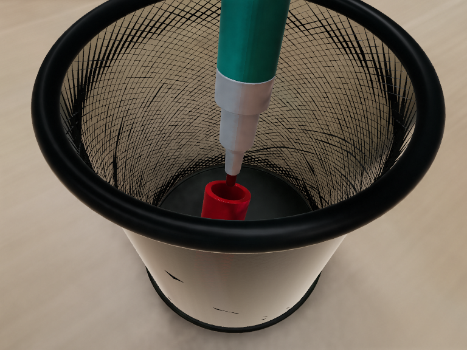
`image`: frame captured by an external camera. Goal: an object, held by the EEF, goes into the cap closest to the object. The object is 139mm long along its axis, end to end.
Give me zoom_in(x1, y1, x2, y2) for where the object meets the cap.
zoom_in(150, 90, 290, 230)
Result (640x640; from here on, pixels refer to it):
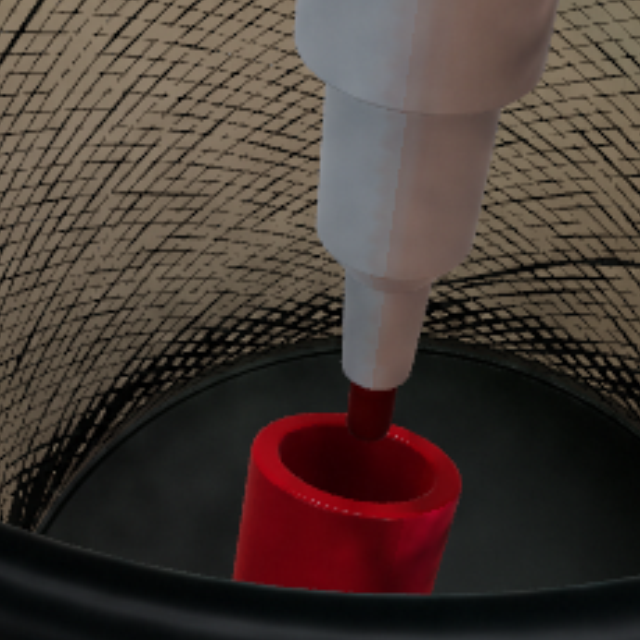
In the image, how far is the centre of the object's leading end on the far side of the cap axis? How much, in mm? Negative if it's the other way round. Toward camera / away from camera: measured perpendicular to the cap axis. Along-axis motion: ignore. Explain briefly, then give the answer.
Leading end at (366, 434), cap at (358, 460)
Gap along the axis ≈ 1.9 mm
Pushed straight in, it lands at (362, 455)
Its miss has a component of 5.7 px away from the camera
Scale that way ≈ 5.76 px/mm
Offset = 5.7 / 5.76 = 1.0 mm
=> +1.0
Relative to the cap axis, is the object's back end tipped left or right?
left
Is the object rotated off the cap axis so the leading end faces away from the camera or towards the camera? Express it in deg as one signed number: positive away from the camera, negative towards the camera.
+18
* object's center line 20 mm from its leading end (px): (395, 230)
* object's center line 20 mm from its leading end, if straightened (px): (419, 194)
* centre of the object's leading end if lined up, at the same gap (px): (363, 439)
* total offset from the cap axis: 1.0 mm
